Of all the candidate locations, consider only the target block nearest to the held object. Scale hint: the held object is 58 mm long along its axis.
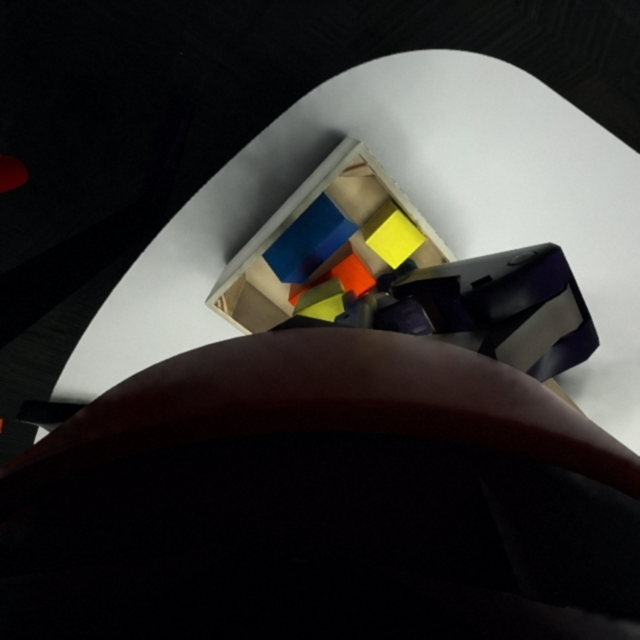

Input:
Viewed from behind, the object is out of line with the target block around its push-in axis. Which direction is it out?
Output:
Clockwise

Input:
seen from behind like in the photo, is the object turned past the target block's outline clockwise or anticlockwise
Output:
clockwise

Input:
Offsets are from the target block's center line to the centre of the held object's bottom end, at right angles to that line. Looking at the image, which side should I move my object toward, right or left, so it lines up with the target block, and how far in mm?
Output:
Right, 3 mm

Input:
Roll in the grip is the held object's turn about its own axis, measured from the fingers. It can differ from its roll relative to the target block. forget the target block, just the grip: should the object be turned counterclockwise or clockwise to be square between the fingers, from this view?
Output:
counterclockwise

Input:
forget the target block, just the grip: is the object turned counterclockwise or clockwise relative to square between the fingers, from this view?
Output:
clockwise

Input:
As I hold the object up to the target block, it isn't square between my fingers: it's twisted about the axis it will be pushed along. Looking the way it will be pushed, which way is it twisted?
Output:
Clockwise

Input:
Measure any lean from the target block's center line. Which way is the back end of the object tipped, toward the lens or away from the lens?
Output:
Toward the lens

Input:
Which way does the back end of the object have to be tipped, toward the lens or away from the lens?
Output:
Away from the lens

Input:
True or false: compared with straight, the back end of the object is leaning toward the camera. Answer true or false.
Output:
true
